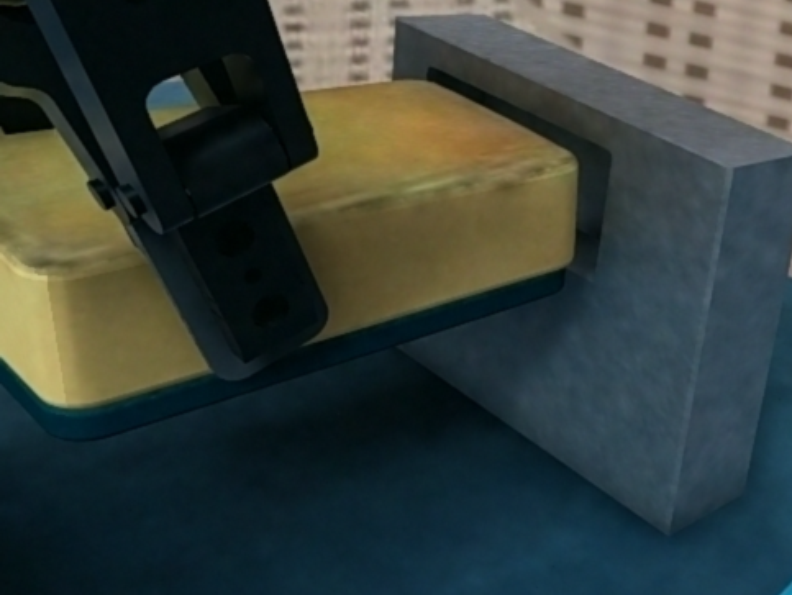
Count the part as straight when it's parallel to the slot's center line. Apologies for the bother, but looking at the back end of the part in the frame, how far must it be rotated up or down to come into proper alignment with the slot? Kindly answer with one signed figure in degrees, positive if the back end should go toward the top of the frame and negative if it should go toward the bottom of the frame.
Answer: +2°
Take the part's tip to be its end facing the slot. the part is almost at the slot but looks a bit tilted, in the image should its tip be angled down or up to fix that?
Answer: its tip should be angled down.
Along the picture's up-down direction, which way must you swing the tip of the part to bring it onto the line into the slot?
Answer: Downward
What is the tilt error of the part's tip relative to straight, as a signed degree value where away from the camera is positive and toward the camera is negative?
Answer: -4°
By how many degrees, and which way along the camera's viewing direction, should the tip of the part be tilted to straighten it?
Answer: 4° away from the camera
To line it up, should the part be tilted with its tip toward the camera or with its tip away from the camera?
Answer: Tilt it 4° with its tip away from the camera.
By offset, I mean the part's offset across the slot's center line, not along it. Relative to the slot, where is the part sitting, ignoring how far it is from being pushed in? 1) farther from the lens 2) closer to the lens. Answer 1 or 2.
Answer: 2
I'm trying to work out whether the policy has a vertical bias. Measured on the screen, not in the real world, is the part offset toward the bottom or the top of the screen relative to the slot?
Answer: Bottom
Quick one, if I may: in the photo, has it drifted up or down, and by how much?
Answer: Down, 1.2 mm
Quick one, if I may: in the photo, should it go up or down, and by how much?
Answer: Up, 1.2 mm
